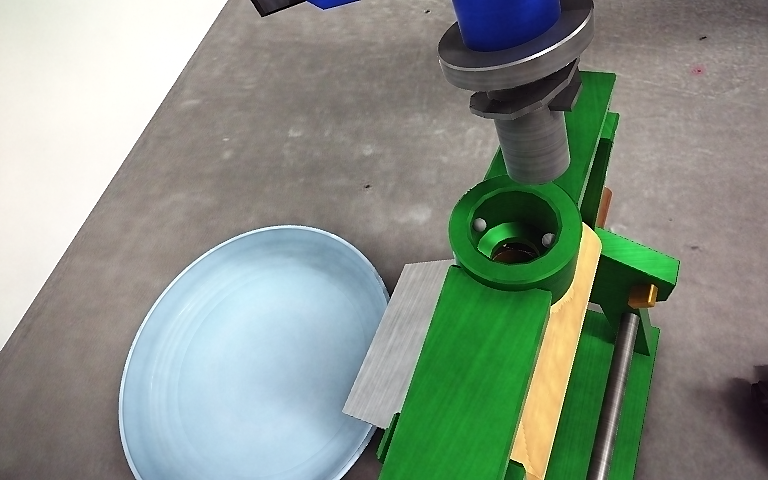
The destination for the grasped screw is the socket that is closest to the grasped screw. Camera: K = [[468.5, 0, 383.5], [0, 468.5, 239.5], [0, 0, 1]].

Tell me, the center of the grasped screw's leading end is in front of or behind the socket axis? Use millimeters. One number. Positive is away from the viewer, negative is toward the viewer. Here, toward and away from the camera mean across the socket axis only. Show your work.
Bottom at (538, 169), socket at (513, 224)
Gap along the axis ≈ 17.0 mm
Pushed straight in, it lands at (537, 215)
Its miss has a component of 7.9 px away from the viewer
Scale that way ≈ 3.68 px/mm
Offset = 7.9 / 3.68 = 2.1 mm
So: +2.1
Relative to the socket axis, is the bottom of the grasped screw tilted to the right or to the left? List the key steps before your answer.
Bottom at (538, 169)
30 mm back along its center line: (510, 27)
If it were straight, that would be at (541, 43)
The difference has a component of 30.6 px to the left
At about 6.94 px/mm, that's 30.6 / 6.94 = 4.4 mm
Its upper end leans asin(4.4 / 30) = 8° that way, so its bottom points to the right
So: Right
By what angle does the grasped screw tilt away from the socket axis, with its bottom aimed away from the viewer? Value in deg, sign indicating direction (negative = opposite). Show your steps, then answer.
Bottom at (538, 169)
30 mm back along its center line: (510, 27)
If it were straight, that would be at (541, 43)
The difference has a component of 25.6 px away from the viewer
At about 4.33 px/mm, that's 25.6 / 4.33 = 5.9 mm
Its upper end leans asin(5.9 / 30) = 11° that way, so its bottom points toward the viewer
So: -11
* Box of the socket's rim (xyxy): [469, 188, 559, 262]
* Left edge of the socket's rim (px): (468, 225)
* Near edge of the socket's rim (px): (513, 263)
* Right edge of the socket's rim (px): (559, 222)
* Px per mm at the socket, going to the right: 4.5
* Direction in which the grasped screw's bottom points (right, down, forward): [0.37, 0.65, 0.67]
